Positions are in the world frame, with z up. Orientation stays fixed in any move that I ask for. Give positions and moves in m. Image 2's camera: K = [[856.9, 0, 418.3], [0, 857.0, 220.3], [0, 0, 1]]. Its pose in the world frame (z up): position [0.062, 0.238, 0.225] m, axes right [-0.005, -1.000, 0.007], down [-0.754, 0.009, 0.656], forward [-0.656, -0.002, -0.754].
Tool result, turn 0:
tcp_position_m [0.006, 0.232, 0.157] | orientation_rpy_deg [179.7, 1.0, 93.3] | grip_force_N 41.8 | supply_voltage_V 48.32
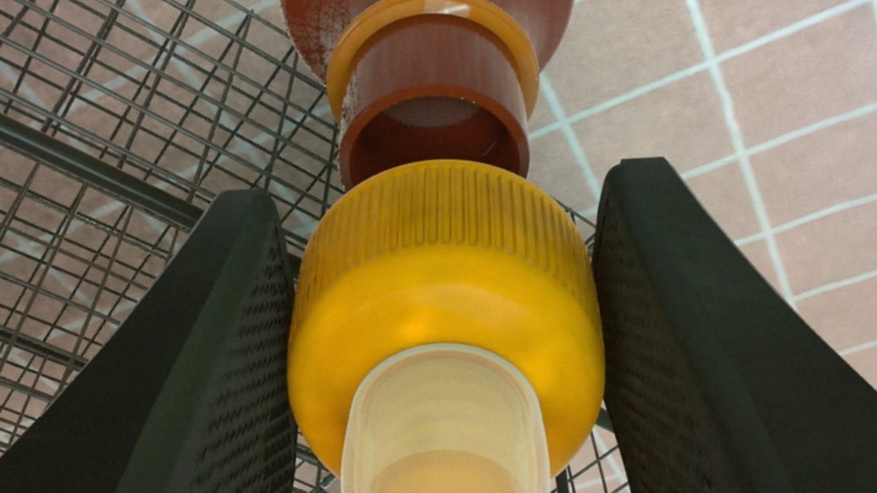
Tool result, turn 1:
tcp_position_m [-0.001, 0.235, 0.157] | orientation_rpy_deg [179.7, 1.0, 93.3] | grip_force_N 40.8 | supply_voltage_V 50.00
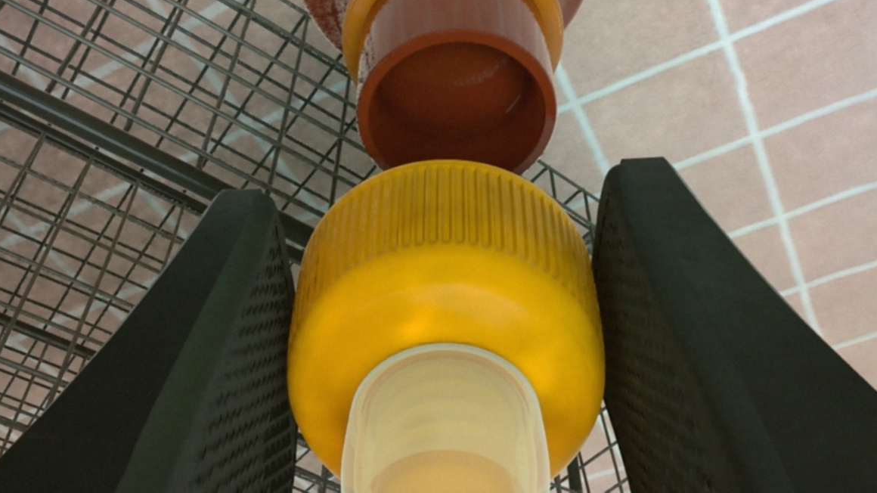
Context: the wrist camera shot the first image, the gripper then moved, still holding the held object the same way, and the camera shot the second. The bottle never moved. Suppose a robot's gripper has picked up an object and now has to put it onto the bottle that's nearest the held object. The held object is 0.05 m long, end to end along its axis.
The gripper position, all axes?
[-0.001, 0.235, 0.157]
